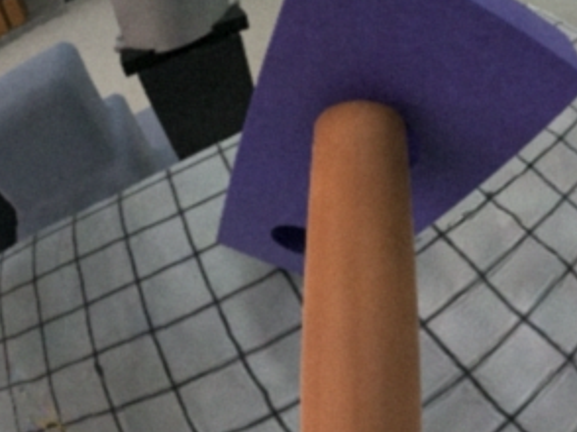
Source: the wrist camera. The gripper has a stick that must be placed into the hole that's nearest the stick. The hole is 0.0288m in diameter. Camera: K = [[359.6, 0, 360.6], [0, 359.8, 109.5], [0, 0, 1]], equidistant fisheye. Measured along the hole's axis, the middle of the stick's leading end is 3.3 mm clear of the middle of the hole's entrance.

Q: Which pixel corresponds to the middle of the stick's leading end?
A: (360, 126)
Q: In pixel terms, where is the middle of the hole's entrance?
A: (373, 147)
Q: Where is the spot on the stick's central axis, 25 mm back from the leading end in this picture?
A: (360, 214)
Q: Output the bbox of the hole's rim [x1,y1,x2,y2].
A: [326, 111, 421, 177]
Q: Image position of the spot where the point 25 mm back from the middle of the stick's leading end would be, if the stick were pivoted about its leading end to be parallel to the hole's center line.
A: (342, 203)
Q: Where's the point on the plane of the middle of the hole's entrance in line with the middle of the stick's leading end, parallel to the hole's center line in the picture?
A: (361, 118)
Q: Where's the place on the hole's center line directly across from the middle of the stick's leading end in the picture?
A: (371, 155)
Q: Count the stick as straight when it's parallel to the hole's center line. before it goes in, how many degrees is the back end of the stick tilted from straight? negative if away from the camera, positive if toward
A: -11°
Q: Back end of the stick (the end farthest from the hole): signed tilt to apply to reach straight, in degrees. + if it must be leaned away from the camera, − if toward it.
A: -11°
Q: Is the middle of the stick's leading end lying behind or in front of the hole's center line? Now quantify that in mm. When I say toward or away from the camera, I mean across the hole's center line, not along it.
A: in front, 11 mm
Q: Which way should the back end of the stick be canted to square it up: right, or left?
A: It should be canted left.
